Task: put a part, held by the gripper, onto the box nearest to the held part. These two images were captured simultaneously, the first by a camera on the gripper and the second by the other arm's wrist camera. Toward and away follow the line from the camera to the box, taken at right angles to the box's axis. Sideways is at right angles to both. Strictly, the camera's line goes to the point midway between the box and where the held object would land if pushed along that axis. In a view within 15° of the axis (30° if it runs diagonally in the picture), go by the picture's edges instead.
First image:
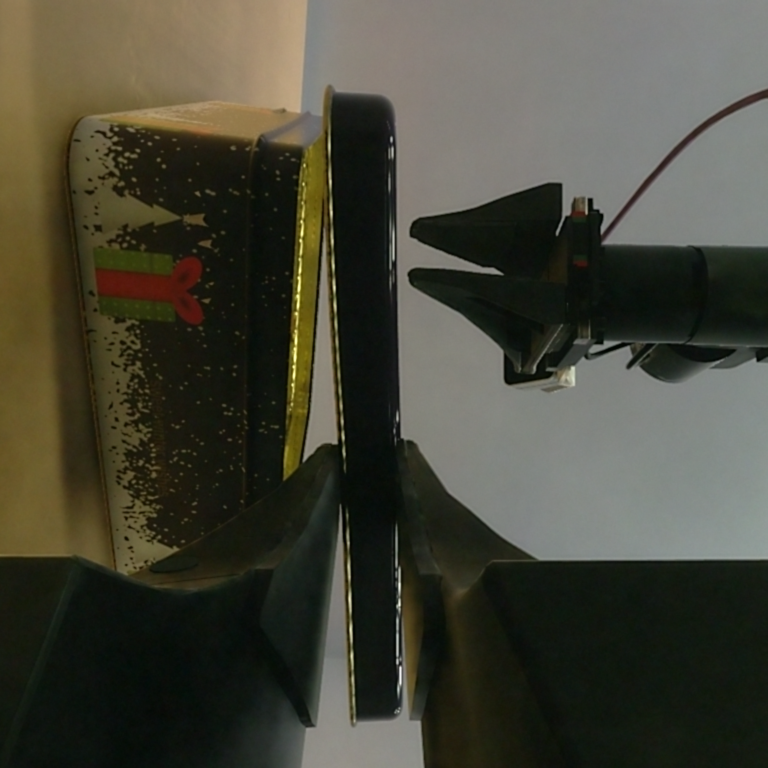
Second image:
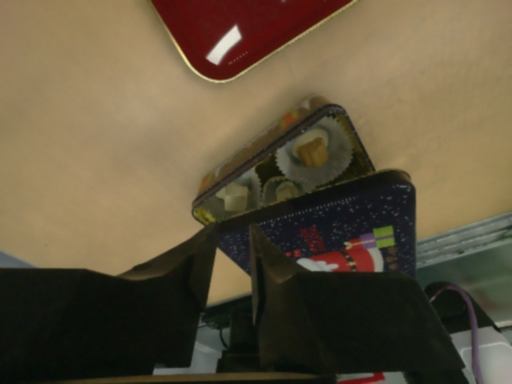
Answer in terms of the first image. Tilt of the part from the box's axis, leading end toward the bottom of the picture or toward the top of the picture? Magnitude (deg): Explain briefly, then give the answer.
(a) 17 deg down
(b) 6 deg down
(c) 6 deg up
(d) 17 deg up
Leading end at (349,375)
10 mm back along its center line: (375,374)
If it were straight, that would be at (375,377)
The difference has a component of 2.9 px toward the top of the picture
At about 2.62 px/mm, that's 2.9 / 2.62 = 1.1 mm
Its rear end leans asin(1.1 / 10) = 6° that way, so its leading end points toward the bottom of the picture
=> b
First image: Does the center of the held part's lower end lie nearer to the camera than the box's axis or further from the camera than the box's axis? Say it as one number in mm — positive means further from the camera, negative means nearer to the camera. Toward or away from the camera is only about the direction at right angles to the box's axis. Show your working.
The first image: leading end at (349,375), box at (307,340)
The second image: leading end at (318,251), box at (300,220)
Let g be the gap along the axis, d the offset away from the first image's camera, and s the offset downward in the first image
s ≈ 12.5 mm
In the first image it looks 16.8 mm out along the axis: 1.0 g + 0.05 d = 16.8
In the second image it looks 36.8 mm out along the axis: 0.73 g - 0.68 d + 0.06 s = 36.8
Solving: g = 18.5 mm, d = -33.2 mm
=> -33.2
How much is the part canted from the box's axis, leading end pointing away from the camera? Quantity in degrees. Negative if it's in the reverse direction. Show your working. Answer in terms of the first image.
If it were straight, the part would be seen about 91° from end-on
It's seen about 87° from end-on
Its rear end leans 91 - 87 = 4° nearer to the camera, so its leading end points further from the camera
=> 4
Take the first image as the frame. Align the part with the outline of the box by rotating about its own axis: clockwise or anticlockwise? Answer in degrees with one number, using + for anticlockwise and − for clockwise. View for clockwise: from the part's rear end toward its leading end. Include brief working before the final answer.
Across its leading end, its midline runs from (341,120) to (355,577)
Matched to the box, that would run from (339,117) to (356,552)
So it's rolled about 11° clockwise
=> 11
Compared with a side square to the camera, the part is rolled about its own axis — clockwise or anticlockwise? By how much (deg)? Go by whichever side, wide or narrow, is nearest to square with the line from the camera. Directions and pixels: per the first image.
Anticlockwise, 16 deg
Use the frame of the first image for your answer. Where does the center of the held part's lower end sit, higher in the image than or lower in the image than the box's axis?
Lower
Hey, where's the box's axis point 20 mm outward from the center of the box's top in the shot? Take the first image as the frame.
(353,344)
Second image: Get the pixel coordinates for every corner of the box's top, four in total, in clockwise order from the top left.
(184,212), (343,99), (403,226), (278,279)
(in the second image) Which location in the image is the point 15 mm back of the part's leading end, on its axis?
(320,264)
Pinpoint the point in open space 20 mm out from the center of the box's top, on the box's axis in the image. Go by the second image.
(304,234)
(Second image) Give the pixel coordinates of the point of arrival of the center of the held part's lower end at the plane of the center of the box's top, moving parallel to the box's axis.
(313,237)
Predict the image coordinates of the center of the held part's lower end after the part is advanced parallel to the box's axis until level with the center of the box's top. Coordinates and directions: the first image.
(300,370)
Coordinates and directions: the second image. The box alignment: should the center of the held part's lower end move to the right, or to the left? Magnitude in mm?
Left, 8.5 mm
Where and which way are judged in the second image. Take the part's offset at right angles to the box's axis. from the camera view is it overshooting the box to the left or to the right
to the right
